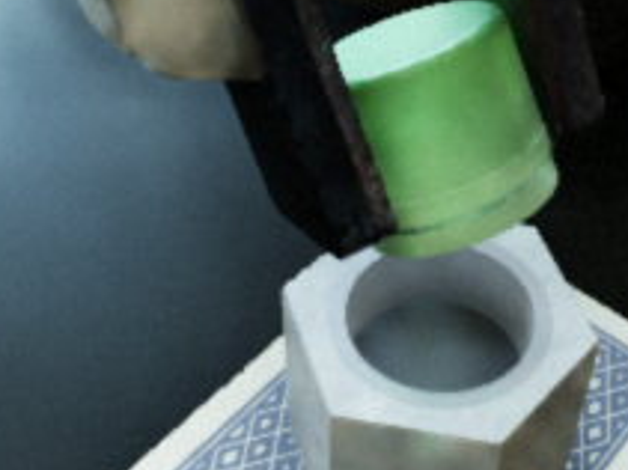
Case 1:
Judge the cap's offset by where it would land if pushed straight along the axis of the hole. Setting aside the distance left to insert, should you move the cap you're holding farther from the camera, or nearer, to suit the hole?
Farther

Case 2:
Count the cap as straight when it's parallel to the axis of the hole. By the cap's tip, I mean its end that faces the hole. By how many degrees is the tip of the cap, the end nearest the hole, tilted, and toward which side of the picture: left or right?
24.5° to the right

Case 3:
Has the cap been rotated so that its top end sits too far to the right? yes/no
no

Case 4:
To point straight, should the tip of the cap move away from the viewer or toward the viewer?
away

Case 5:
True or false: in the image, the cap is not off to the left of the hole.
True

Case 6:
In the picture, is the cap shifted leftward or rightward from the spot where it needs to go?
It's shifted rightward.

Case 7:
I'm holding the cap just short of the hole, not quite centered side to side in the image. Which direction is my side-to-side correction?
Leftward.
